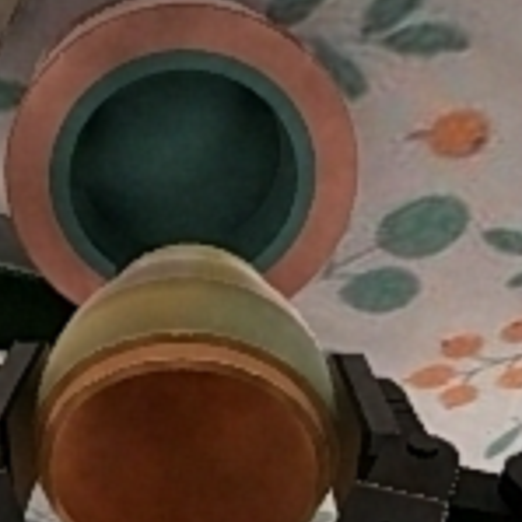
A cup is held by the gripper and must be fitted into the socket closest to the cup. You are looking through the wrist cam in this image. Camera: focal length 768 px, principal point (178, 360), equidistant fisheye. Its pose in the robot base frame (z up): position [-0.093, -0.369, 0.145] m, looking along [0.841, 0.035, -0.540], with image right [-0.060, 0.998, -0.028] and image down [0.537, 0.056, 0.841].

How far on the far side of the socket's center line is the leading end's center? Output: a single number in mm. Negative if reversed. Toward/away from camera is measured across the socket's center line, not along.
24.5
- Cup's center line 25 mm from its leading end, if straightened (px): (198, 380)
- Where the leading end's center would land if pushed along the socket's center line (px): (183, 270)
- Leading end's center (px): (190, 321)

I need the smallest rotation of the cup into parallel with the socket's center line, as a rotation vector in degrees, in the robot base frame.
[-5, -1, -2]
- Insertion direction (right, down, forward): [-0.06, -0.54, 0.84]
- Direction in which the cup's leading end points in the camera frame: [0.03, -0.54, 0.84]
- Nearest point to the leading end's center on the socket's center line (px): (192, 223)
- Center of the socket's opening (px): (184, 182)
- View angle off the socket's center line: 19.5°
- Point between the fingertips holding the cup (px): (187, 396)

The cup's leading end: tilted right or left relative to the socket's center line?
Right

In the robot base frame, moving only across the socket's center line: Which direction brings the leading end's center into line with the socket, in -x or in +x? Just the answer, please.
-x
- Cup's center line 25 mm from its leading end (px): (187, 381)

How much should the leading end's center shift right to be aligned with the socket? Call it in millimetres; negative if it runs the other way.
4.0

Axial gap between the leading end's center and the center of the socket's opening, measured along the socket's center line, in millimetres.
Unclear at this size: probably 10 to 31 mm. A closer look would settle it.
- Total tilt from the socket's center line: 5.3°
